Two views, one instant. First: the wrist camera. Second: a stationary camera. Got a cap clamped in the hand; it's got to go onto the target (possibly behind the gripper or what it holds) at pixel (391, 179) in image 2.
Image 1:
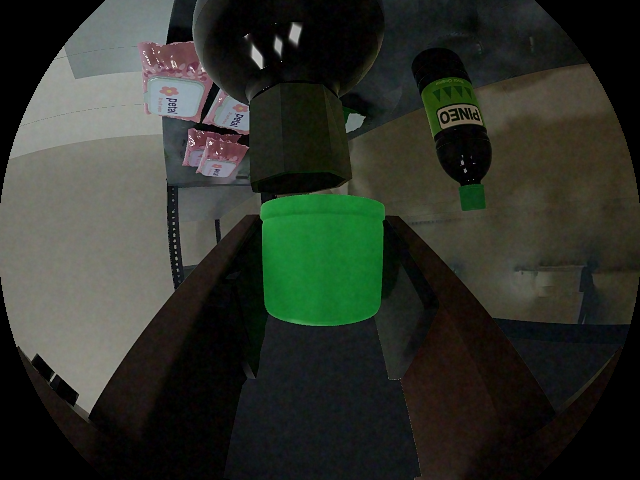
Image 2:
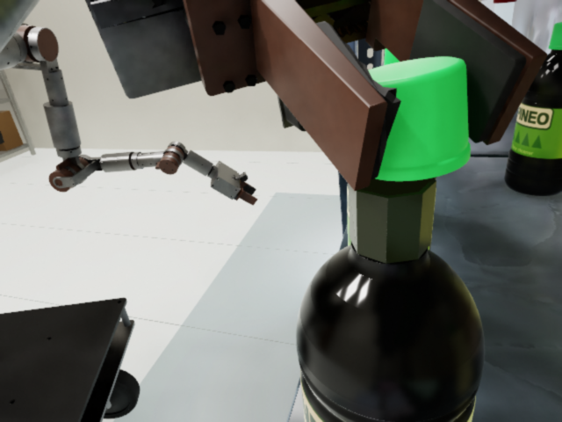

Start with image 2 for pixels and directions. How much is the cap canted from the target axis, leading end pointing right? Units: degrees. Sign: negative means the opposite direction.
7
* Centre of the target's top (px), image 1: [300, 185]
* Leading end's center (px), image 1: [322, 208]
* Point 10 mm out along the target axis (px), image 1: [304, 226]
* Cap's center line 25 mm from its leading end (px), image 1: [322, 308]
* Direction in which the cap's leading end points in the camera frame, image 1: [0.00, -1.00, 0.03]
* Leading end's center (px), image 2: [411, 159]
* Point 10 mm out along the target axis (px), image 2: [392, 146]
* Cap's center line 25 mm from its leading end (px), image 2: [405, 68]
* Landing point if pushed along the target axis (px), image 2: [410, 178]
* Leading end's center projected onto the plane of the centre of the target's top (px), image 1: [320, 185]
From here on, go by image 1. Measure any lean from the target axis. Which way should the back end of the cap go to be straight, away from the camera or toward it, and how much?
Away from the camera, 4 degrees.
